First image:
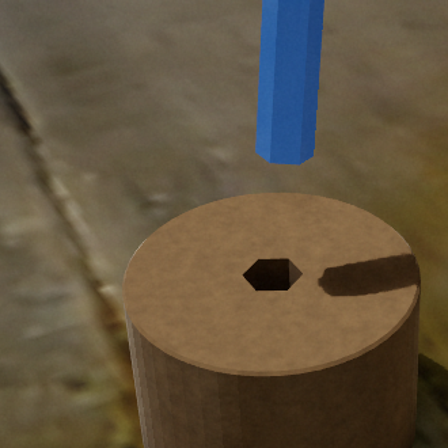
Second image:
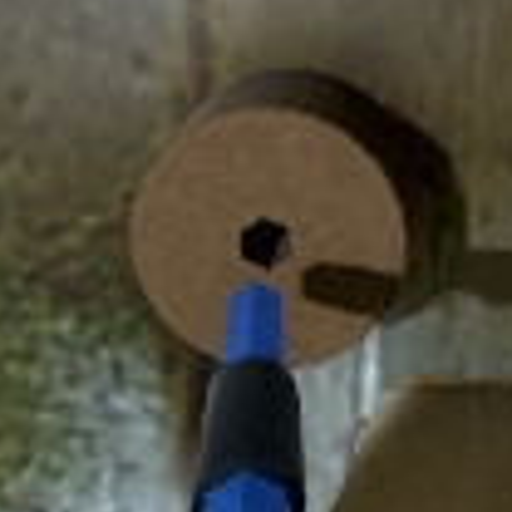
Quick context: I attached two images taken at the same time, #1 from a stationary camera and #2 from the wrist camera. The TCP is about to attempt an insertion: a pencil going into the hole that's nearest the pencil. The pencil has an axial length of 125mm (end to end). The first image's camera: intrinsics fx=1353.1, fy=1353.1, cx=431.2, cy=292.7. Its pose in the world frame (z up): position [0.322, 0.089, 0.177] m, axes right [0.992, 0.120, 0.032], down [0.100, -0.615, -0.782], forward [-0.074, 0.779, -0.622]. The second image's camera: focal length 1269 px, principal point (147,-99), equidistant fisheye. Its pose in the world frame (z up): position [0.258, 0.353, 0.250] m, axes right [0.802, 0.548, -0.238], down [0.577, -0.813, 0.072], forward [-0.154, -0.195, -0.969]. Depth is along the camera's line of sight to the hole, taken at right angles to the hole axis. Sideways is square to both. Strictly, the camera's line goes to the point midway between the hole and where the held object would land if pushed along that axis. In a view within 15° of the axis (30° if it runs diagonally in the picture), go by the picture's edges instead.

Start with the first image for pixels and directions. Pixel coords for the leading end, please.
(284,154)
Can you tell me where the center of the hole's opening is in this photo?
(272,274)
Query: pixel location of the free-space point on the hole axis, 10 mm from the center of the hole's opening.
(270,227)
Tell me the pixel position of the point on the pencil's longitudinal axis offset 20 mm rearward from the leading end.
(291,34)
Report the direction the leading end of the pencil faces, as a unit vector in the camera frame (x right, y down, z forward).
[-0.10, 0.88, 0.47]
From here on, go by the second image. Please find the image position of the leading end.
(256,307)
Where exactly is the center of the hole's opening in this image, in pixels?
(265,243)
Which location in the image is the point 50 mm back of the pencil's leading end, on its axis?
(252,411)
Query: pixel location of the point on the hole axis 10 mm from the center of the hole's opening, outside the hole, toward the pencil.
(257,262)
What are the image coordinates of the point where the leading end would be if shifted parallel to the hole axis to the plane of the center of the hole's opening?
(278,255)
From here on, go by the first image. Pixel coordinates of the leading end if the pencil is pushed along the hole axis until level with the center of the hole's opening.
(289,277)
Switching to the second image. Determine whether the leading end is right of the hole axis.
Yes
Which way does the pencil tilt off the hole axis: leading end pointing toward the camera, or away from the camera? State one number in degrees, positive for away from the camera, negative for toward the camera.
10
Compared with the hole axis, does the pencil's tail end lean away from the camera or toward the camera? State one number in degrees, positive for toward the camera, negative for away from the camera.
10
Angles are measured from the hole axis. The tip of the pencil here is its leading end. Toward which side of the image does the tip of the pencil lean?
Left
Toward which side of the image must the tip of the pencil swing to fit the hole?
Right
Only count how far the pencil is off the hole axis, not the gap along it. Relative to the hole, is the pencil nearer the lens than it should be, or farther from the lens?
Farther
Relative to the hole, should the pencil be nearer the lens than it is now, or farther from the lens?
Nearer
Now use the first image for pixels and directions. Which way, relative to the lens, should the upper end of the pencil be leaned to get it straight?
Toward the lens
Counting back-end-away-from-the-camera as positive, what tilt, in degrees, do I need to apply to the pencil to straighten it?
-10 degrees
